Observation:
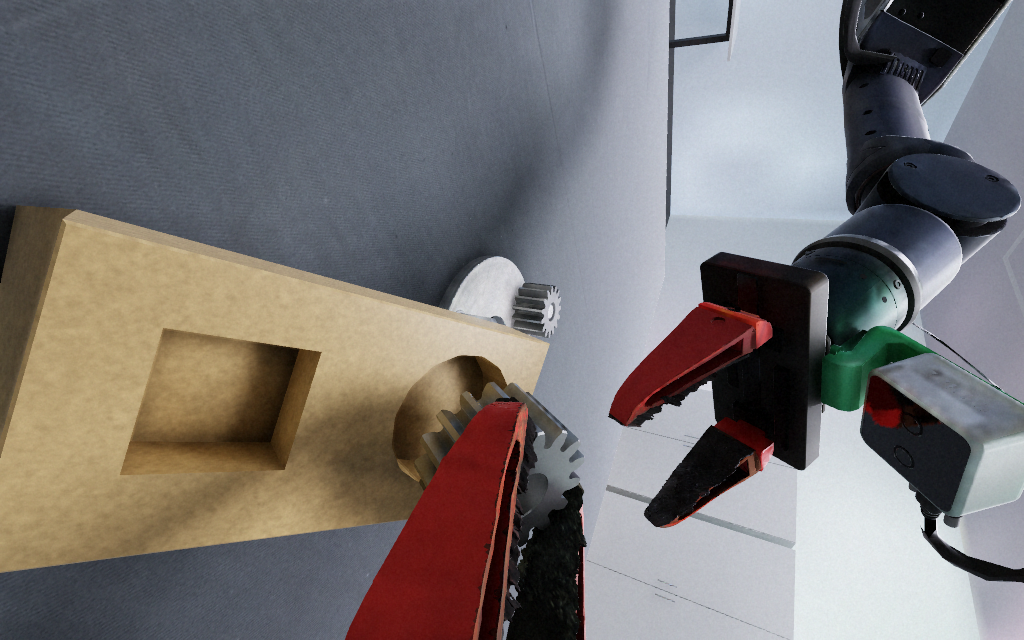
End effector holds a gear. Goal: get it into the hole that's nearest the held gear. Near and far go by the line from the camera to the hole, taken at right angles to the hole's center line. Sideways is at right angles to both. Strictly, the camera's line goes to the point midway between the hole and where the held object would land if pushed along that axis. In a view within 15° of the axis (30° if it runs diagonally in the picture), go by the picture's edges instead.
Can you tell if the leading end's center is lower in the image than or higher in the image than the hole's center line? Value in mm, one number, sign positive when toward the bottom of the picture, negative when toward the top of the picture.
0.6
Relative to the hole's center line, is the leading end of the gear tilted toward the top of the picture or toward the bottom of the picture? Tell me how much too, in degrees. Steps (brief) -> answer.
Leading end at [479, 440]
20 mm back along its center line: [514, 484]
If it were straight, that would be at [521, 472]
The difference has a component of 13.9 px toward the bottom of the picture
At about 3.77 px/mm, that's 13.9 / 3.77 = 3.7 mm
Its back end leans asin(3.7 / 20) = 11° that way, so its leading end points toward the top of the picture
Answer: 11° up
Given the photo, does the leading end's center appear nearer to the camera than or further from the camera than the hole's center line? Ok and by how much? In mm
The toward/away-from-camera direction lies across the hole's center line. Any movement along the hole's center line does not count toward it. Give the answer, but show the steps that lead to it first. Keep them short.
Leading end at [479, 440], hole at [456, 419]
Gap along the axis ≈ 9.3 mm
Pushed straight in, it lands at [462, 427]
Its miss has a component of 9.4 px further from the camera
Scale that way ≈ 2.24 px/mm
Offset = 9.4 / 2.24 = 4.2 mm
Answer: 4.2 mm further
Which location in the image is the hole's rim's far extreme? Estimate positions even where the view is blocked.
[492, 447]
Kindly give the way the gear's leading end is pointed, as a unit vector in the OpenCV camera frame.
[-0.54, -0.42, 0.73]
